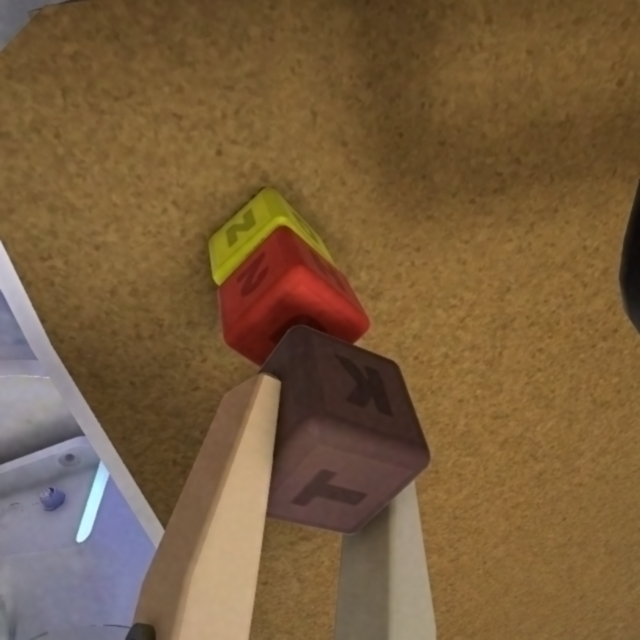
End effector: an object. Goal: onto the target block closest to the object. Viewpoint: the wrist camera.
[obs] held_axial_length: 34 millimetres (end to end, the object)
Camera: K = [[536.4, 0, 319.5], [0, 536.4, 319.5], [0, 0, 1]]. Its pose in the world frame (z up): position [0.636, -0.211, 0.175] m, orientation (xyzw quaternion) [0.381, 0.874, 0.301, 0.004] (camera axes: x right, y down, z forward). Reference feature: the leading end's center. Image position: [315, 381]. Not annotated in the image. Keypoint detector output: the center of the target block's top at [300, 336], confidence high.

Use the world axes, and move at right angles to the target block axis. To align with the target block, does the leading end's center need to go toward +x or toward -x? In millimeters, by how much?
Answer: -x, 1.0 mm

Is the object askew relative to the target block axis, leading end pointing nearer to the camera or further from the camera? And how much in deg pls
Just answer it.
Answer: Nearer, 5°

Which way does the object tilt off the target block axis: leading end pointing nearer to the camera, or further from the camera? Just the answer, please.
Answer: Nearer

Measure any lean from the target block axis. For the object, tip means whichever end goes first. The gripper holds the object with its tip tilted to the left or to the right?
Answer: The tip is tilted to the right.

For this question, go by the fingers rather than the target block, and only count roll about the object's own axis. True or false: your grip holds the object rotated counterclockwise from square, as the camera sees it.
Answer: True

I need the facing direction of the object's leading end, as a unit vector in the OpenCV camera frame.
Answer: [-0.14, -0.63, 0.77]

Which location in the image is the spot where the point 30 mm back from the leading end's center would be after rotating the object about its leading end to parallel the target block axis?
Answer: [343, 463]

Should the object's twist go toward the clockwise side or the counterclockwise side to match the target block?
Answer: clockwise

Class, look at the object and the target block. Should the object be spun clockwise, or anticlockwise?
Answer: clockwise

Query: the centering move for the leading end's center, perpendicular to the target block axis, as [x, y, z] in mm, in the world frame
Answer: [-1.0, -1.3, 0.0]

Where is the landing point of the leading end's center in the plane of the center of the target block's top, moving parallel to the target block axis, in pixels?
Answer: [301, 340]

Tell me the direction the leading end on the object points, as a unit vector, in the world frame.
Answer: [-0.14, -0.02, -0.99]

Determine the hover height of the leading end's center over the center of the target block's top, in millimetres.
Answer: 19.6 mm

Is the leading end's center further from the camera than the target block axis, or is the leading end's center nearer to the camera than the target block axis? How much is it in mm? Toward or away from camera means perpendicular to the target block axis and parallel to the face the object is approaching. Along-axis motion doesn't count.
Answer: Further, 1.6 mm

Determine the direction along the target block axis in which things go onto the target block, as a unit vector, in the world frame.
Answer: [0.00, 0.00, -1.00]

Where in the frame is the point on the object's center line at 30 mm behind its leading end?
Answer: [332, 474]
